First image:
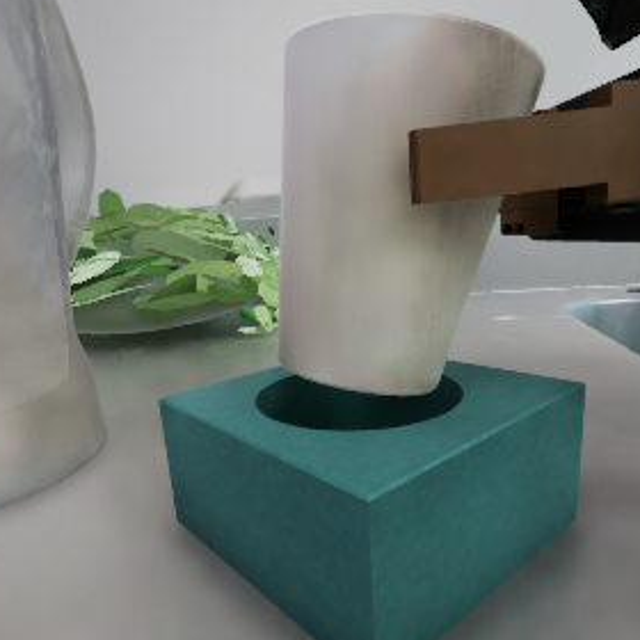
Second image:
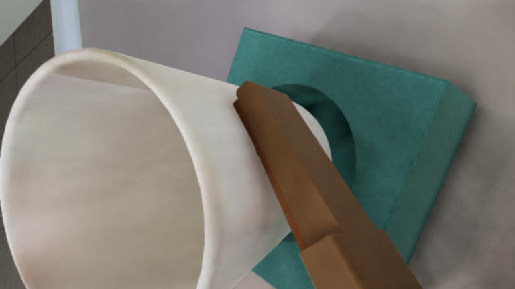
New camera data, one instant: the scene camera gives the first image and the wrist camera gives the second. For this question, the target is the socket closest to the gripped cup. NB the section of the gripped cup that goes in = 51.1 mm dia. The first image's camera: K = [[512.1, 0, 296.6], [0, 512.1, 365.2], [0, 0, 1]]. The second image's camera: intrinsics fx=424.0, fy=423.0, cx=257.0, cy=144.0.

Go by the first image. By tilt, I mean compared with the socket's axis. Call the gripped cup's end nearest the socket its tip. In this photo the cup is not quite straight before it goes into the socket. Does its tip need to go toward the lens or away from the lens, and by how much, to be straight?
Away from the lens, 3°

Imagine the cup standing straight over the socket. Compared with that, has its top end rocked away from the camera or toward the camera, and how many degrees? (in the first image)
Away from the camera, 3 degrees.

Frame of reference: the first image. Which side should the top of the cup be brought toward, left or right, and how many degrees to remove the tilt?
Left, 13°

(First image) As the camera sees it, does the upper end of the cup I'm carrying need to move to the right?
No

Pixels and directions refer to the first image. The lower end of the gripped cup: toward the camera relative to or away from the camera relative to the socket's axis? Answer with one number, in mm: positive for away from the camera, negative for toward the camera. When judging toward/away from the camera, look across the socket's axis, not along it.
0.0
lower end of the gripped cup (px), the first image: (355, 371)
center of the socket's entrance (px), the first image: (356, 391)
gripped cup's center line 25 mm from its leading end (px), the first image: (372, 280)
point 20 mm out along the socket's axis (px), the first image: (353, 320)
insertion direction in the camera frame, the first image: [0.08, 0.96, 0.25]
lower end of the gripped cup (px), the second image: (272, 160)
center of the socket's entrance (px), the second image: (282, 161)
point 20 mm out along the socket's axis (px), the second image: (247, 157)
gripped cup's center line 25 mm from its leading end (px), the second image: (232, 170)
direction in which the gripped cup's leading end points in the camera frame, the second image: [0.51, -0.09, 0.86]
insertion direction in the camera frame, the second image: [0.61, 0.09, 0.78]
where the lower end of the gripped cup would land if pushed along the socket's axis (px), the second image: (282, 161)
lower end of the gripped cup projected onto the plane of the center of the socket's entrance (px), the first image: (356, 391)
